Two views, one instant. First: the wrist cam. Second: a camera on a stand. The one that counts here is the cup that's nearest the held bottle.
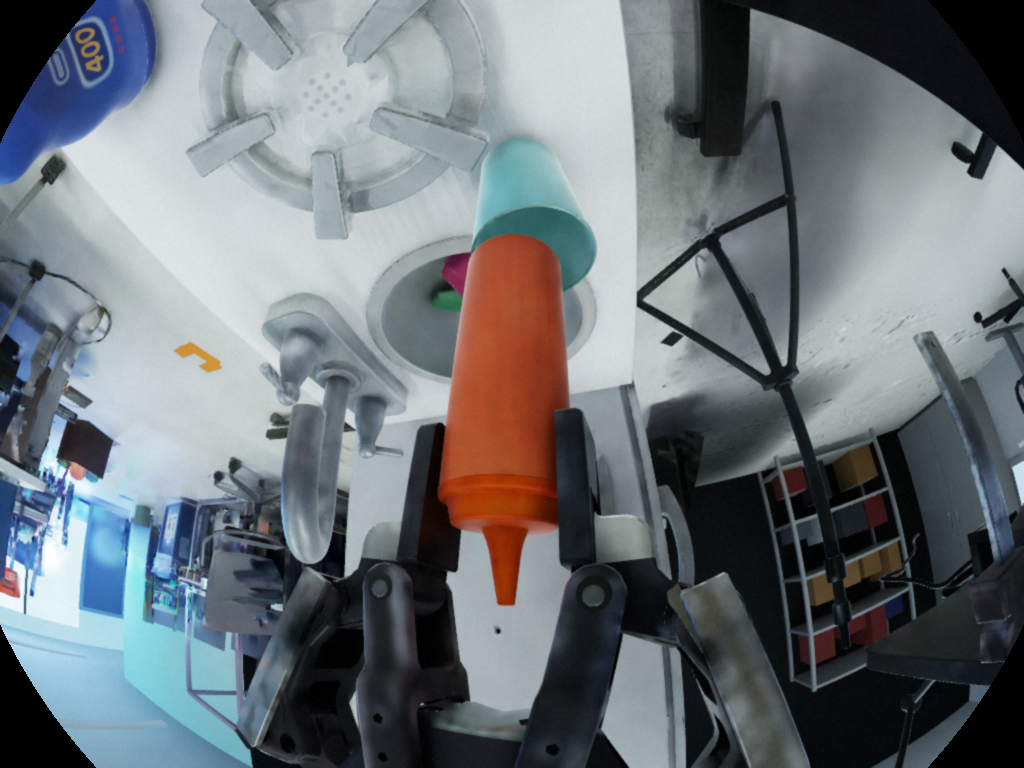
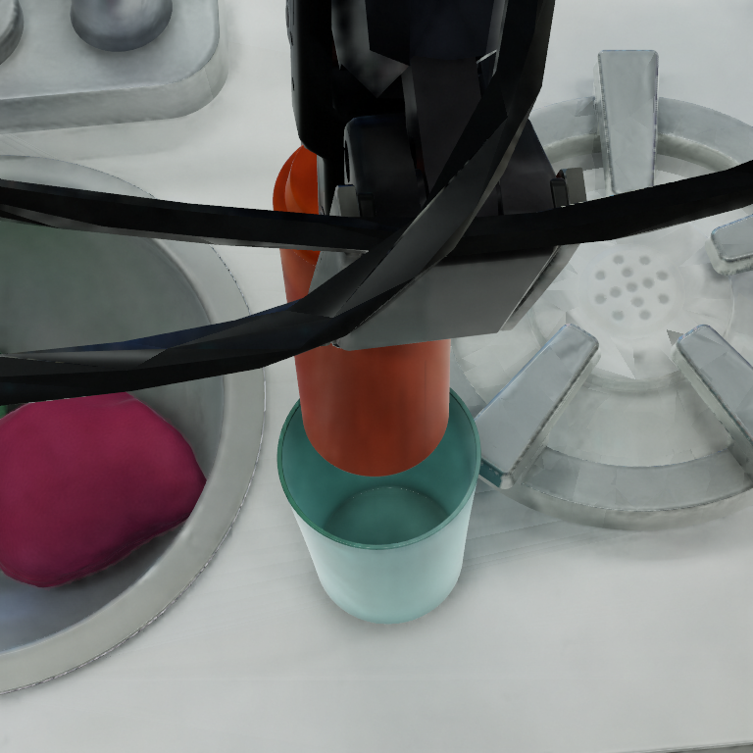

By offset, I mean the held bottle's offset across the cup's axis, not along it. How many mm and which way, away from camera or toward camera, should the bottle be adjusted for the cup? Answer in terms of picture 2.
7.9 mm toward the camera.
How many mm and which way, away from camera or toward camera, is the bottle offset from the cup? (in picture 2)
7.9 mm away from the camera.
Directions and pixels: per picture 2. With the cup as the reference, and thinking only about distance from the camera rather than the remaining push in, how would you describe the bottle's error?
Further from the camera than the target
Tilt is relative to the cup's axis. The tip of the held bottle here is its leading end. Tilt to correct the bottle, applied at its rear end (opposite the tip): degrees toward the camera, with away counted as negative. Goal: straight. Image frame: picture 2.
5.1°
